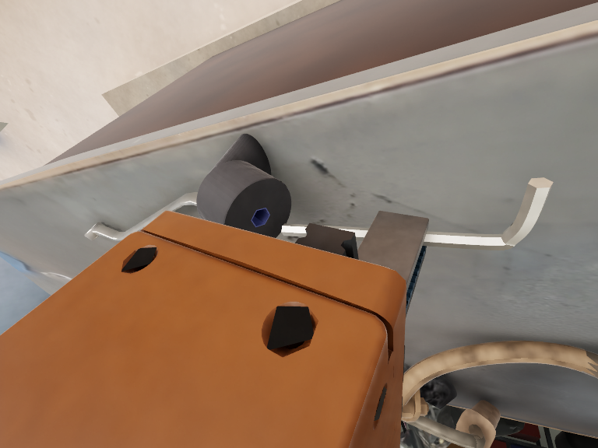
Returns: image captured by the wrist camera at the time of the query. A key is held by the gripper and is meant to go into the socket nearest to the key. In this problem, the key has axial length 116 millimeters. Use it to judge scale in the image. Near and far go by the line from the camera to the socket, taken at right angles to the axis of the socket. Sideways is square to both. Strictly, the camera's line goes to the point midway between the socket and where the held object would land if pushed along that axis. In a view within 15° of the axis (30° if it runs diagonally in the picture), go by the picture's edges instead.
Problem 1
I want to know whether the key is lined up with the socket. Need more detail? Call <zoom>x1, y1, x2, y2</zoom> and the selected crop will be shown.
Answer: <zoom>230, 180, 330, 280</zoom>
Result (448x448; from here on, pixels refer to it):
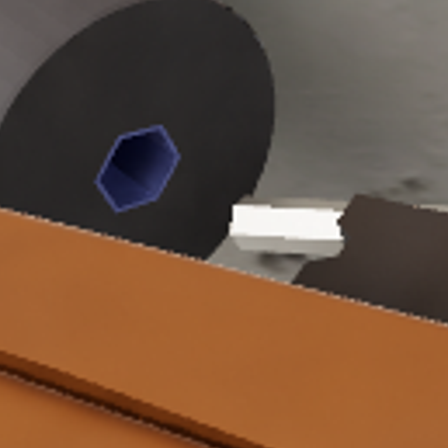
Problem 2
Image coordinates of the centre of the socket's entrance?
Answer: [138, 168]
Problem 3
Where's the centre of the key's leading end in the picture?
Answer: [242, 222]
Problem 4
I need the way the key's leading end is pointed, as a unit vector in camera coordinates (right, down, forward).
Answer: [-0.92, -0.04, 0.39]
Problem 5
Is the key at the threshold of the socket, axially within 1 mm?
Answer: No
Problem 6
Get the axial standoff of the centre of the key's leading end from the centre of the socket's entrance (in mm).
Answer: 13 mm
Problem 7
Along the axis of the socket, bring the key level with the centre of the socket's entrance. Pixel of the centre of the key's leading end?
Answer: [181, 178]
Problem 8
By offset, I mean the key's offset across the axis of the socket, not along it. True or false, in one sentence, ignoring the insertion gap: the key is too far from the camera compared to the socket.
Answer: True, it is too far from the camera.
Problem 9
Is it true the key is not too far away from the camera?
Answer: No
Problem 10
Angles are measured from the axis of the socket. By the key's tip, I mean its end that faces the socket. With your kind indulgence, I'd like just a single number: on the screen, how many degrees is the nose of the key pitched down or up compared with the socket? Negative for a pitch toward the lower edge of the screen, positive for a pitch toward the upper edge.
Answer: -29.4°
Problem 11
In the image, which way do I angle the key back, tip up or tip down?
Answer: Tip up
